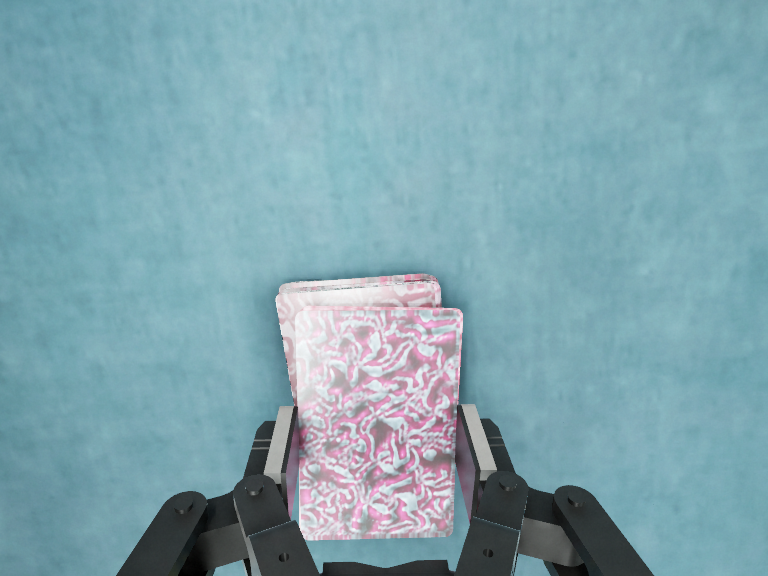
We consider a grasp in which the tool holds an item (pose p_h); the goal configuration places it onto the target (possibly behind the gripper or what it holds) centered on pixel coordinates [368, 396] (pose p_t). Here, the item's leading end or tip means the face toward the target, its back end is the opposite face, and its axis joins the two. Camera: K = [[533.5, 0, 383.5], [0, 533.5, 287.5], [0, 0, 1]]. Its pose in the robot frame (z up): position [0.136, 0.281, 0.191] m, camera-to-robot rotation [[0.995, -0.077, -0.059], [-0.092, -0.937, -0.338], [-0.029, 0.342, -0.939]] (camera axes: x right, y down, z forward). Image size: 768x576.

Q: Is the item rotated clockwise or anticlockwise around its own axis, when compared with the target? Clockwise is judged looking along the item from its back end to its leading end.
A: Clockwise
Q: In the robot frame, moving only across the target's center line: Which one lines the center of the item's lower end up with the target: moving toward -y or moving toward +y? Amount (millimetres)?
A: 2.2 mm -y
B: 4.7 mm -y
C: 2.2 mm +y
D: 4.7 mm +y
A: D
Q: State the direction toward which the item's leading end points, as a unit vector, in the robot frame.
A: [-0.09, -0.14, -0.99]
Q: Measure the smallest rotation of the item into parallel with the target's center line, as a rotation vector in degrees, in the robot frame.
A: [8, -5, 0]
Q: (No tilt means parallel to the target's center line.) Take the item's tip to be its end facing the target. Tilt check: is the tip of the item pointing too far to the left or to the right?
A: left
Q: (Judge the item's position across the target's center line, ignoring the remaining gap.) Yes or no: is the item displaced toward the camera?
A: No
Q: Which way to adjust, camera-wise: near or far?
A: Near.
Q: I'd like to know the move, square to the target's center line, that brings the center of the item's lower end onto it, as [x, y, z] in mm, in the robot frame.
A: [-4.0, 4.7, 0.0]
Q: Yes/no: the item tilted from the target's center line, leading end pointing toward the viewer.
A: No
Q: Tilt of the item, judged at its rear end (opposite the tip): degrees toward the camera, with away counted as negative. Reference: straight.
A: 9.1°
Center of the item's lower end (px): x=378, y=424
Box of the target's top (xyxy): [274, 281, 450, 494]
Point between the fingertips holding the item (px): x=377, y=429
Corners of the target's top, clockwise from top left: x=274, y=293, x=437, y=281, x=450, y=486, x=309, y=494
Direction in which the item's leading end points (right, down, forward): [-0.04, -0.19, 0.98]
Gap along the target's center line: 12.1 mm
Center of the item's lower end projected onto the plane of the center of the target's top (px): x=379, y=406
